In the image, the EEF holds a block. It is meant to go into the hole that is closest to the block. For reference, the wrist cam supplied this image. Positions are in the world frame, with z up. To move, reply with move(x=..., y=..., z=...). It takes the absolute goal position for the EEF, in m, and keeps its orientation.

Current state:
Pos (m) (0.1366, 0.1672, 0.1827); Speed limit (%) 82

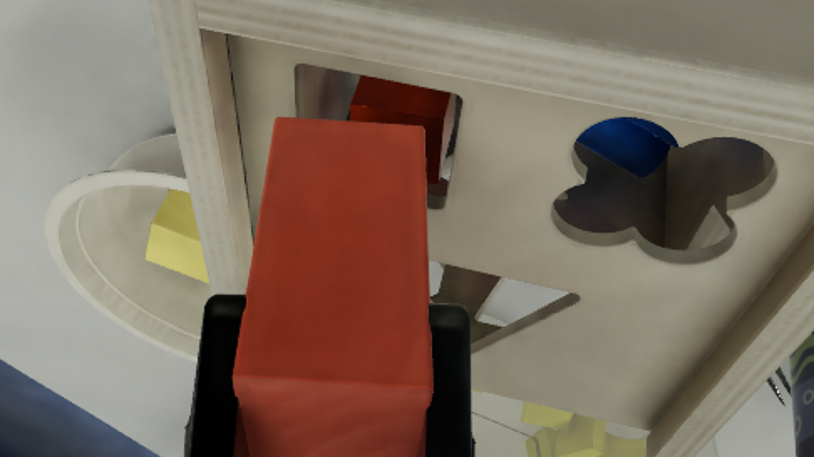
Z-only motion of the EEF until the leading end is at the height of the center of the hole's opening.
move(x=0.1366, y=0.1672, z=0.1690)
